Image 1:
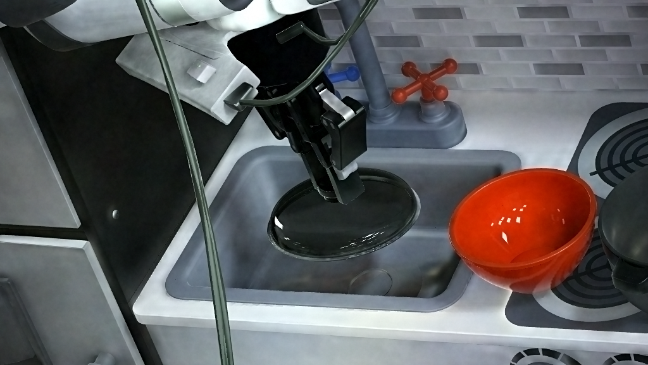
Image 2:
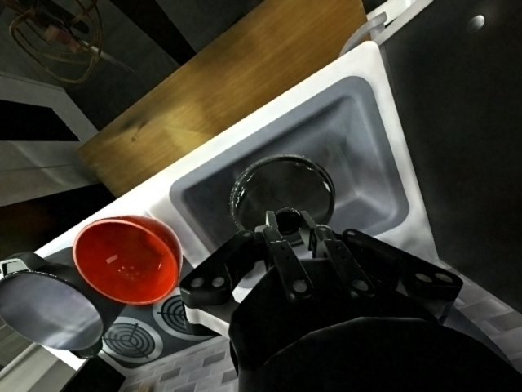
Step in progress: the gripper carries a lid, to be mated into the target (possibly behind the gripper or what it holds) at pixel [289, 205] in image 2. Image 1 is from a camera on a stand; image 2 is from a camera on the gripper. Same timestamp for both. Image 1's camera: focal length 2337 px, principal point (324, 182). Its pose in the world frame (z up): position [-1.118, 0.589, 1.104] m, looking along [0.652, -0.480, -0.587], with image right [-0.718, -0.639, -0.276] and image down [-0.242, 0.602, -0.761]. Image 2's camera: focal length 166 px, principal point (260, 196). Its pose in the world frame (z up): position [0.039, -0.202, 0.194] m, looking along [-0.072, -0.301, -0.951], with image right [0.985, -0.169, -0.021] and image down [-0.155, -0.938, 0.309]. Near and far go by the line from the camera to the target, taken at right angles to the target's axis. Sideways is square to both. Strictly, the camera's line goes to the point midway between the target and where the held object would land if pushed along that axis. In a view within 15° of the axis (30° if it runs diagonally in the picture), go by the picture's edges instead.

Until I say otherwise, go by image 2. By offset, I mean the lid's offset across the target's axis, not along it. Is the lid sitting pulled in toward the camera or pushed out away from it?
Pulled in toward the camera, 7 mm.
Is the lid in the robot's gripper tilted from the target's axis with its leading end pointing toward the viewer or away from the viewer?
Toward
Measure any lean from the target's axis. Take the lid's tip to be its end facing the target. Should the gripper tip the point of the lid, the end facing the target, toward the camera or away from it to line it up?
Away from it
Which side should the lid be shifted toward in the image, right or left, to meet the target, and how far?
Right, 9 mm
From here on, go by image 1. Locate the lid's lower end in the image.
(344, 219)
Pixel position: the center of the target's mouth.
(343, 223)
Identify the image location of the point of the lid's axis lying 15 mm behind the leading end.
(340, 203)
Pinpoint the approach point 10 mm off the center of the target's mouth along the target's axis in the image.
(339, 213)
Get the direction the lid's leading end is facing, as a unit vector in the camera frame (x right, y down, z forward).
[0.19, 0.85, 0.50]
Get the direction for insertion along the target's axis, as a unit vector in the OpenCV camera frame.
[0.28, 0.76, 0.59]
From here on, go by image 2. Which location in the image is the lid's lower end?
(282, 205)
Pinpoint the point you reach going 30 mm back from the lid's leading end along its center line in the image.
(286, 220)
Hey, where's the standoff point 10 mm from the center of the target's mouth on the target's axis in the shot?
(291, 208)
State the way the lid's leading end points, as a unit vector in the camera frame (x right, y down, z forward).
[-0.02, -0.44, 0.90]
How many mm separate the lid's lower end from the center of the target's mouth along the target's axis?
11 mm
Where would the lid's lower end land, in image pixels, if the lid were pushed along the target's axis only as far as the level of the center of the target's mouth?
(281, 202)
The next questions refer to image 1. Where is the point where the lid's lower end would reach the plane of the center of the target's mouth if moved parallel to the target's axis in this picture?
(348, 230)
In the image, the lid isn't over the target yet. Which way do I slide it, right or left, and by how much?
Left, 2 mm
